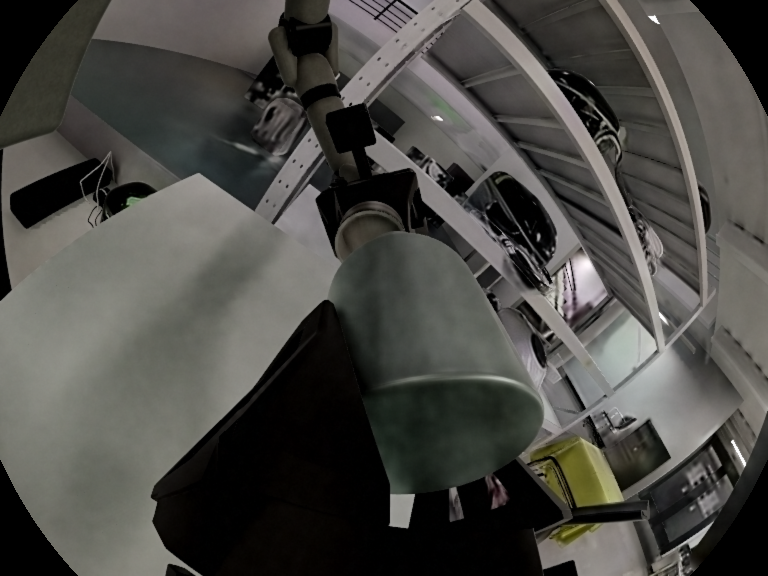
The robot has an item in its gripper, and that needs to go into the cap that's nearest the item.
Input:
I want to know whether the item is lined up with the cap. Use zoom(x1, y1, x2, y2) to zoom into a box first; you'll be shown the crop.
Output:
zoom(160, 140, 560, 540)
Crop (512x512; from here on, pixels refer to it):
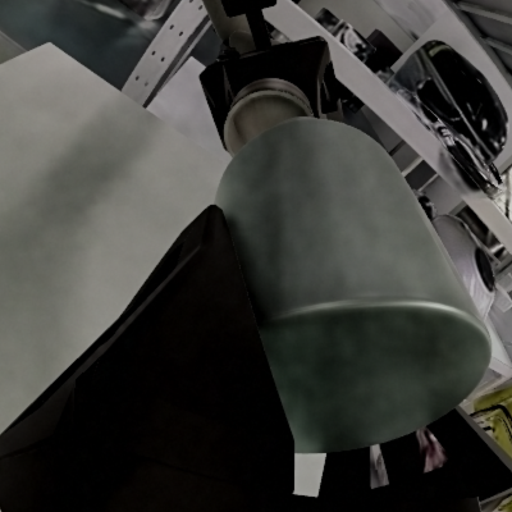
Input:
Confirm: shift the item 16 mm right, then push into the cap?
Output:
Not yet. That move goes the wrong way. Shift the item 16 mm left. Then guide it straight in.
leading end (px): (302, 157)
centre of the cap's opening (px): (270, 135)
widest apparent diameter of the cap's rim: 85 px
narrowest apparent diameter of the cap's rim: 78 px
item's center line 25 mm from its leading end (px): (306, 183)
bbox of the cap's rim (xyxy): [227, 94, 312, 172]
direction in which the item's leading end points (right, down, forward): [-0.03, -0.51, 0.86]
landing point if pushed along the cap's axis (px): (299, 135)
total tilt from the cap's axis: 1.1°
